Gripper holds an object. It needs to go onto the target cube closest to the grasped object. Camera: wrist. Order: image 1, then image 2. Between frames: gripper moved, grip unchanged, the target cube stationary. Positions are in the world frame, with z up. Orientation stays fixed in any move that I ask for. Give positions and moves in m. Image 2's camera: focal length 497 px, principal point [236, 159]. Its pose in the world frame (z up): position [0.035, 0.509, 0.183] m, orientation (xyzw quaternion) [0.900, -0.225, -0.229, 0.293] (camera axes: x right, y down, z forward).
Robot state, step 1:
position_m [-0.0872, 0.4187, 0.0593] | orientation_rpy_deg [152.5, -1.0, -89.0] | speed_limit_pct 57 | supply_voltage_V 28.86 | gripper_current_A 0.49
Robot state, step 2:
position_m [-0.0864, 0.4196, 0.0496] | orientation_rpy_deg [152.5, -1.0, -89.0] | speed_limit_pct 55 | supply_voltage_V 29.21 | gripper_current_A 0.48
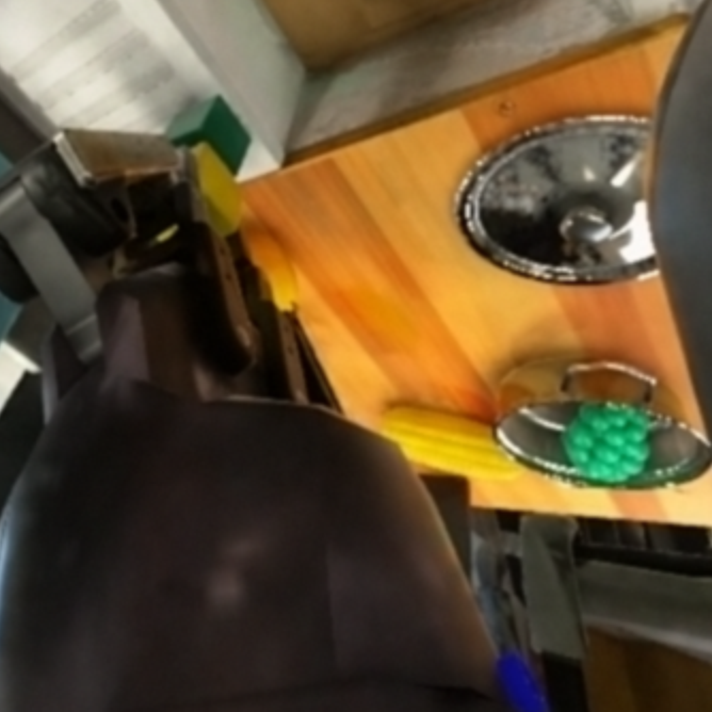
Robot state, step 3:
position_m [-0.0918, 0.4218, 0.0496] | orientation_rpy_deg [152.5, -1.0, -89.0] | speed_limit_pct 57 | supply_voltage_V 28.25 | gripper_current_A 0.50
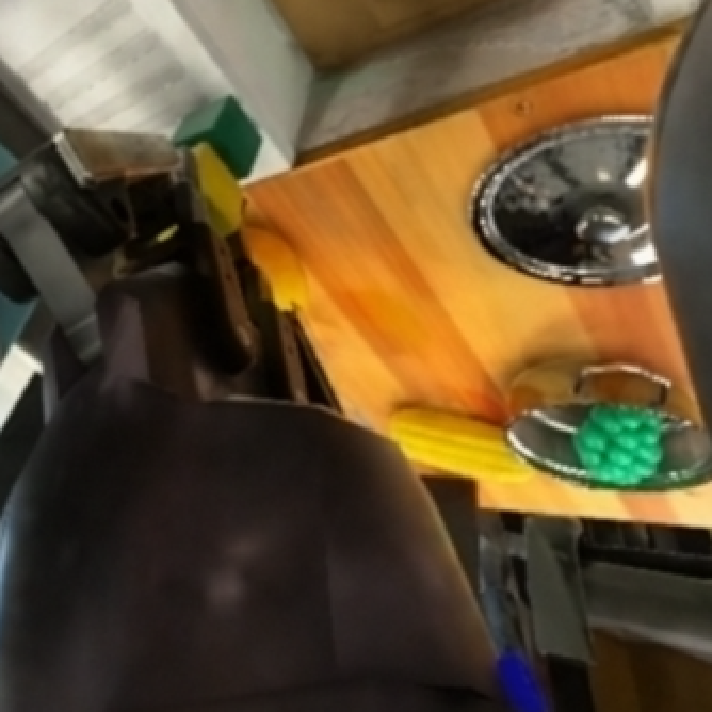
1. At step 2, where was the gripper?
[-0.0864, 0.4196, 0.0496]
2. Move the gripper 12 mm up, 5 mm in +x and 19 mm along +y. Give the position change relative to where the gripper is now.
[0.0050, 0.0190, 0.0120]
